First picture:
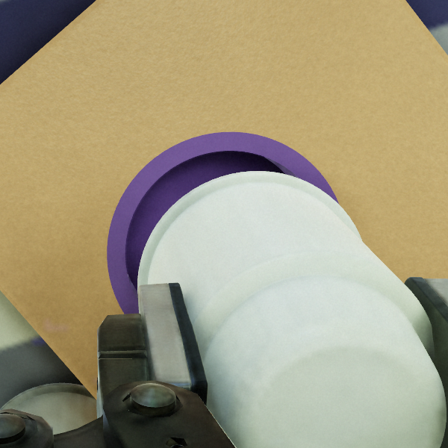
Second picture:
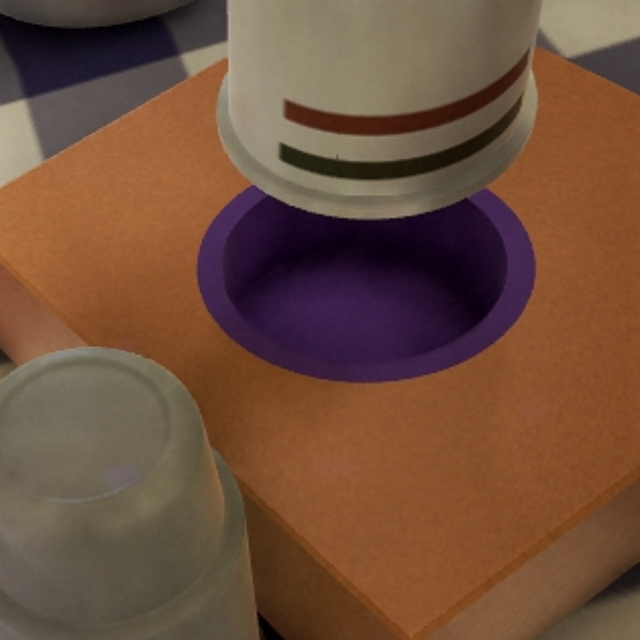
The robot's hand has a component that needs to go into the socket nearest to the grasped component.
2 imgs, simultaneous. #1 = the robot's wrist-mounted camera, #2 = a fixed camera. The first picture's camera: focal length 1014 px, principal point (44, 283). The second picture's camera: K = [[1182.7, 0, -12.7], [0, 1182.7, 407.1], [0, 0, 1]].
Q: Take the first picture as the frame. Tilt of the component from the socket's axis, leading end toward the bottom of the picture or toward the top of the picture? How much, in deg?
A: Up, 5°
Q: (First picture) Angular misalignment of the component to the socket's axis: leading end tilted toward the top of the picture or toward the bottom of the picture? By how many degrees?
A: Up, 5°
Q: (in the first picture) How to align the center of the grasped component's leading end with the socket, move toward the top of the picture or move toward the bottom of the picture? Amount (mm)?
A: Up, 0.6 mm
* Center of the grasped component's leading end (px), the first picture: (250, 281)
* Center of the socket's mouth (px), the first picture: (226, 252)
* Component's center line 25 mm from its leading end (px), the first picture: (274, 322)
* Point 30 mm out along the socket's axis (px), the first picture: (248, 278)
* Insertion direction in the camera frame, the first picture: [0.03, -0.20, 0.98]
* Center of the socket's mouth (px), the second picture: (359, 259)
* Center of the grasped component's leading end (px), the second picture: (370, 112)
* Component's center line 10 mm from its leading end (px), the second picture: (375, 59)
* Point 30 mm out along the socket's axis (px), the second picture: (369, 116)
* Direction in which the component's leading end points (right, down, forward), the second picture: [0.20, 0.56, 0.80]
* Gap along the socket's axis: 31.0 mm
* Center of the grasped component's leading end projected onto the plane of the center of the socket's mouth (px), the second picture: (361, 261)
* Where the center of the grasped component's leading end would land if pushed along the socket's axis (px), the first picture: (227, 254)
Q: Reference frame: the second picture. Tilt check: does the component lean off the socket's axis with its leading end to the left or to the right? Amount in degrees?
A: Left, 1°
